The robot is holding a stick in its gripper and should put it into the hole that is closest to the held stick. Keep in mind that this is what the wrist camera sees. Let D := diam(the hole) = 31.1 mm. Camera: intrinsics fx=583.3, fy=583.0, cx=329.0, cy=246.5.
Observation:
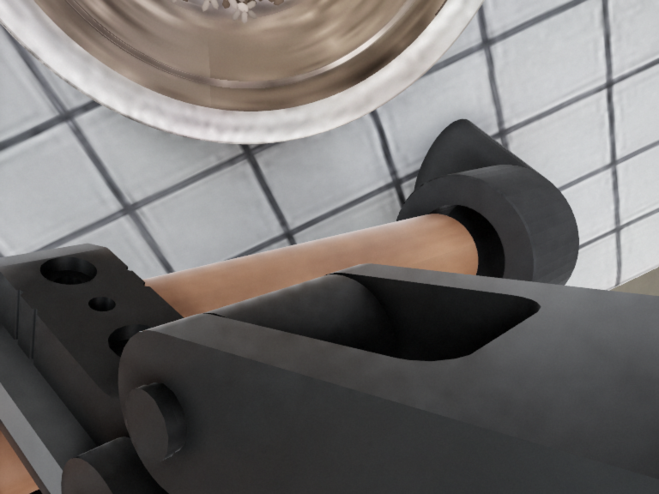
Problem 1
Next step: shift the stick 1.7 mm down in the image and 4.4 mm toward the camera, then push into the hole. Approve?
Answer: Not yet. Tilt the stick's back end 3° away from the camera, pivoting on its leading end. Then make that move, and push it straight in.
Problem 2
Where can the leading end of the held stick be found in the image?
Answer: [440, 256]
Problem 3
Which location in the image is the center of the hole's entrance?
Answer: [456, 256]
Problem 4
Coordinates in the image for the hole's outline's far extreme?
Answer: [418, 270]
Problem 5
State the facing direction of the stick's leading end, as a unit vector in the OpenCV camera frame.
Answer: [0.65, -0.16, 0.74]
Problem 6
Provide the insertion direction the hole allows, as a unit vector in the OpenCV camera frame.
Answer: [0.69, -0.19, 0.70]
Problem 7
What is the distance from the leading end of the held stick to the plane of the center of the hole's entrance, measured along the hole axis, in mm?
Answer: 1.3 mm
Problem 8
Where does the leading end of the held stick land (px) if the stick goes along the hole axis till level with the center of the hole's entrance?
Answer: [443, 255]
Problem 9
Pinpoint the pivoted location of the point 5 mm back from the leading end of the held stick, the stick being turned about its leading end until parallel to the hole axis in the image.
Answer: [431, 259]
